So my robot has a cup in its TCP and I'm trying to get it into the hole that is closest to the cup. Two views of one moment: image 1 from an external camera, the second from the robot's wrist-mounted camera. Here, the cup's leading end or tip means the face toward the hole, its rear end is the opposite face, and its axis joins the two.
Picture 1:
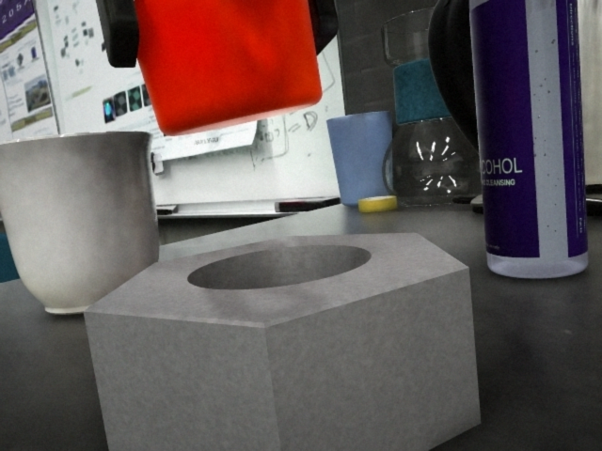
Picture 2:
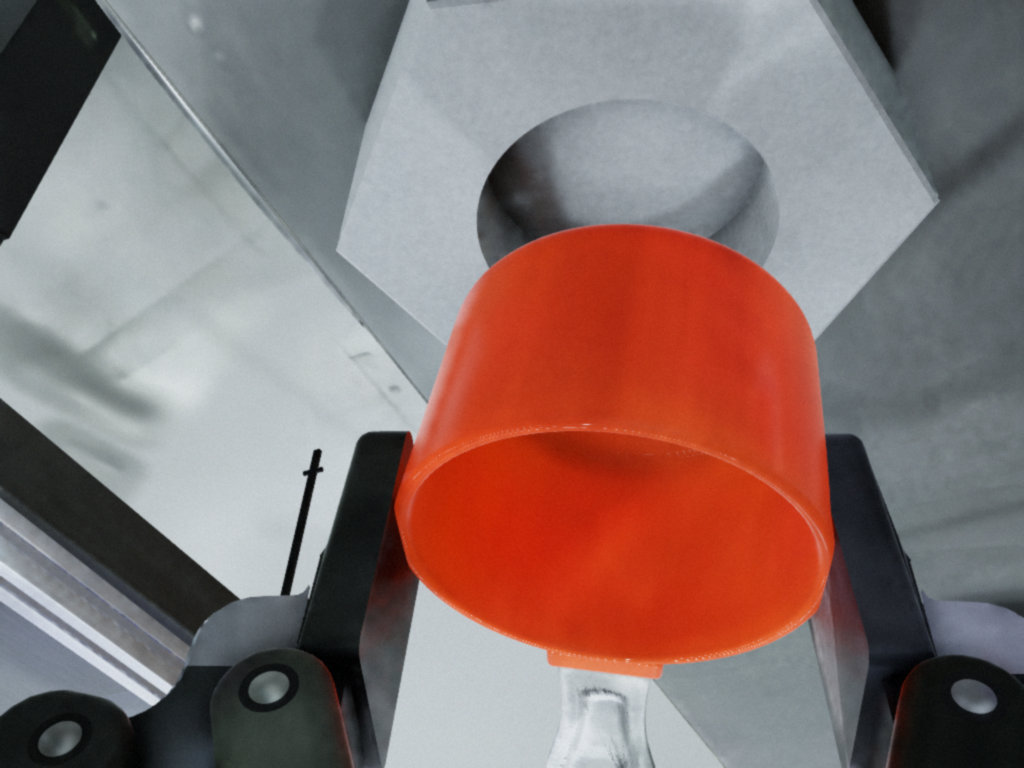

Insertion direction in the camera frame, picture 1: [0.12, 0.98, 0.13]
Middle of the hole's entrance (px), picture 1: (279, 263)

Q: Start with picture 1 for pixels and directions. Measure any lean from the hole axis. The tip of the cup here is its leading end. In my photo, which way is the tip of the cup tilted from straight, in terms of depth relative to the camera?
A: Away from the camera

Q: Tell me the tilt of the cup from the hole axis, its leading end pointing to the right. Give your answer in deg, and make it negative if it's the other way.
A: 6

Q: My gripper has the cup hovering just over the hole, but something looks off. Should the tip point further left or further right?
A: Further left.
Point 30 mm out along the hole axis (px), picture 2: (630, 349)
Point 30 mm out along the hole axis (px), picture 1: (266, 162)
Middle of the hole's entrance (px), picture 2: (626, 228)
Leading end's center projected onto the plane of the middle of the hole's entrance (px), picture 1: (262, 257)
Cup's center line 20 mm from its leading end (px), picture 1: (228, 54)
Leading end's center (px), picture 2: (632, 350)

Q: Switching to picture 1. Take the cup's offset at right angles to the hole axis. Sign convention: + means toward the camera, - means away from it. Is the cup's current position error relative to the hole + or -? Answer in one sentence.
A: The error is -.
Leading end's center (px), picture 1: (244, 120)
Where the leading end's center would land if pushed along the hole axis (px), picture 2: (624, 165)
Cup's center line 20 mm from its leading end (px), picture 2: (619, 462)

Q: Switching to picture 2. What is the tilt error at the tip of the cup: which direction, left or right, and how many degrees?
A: Right, 7°

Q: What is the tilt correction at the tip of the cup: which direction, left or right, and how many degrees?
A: Left, 7°
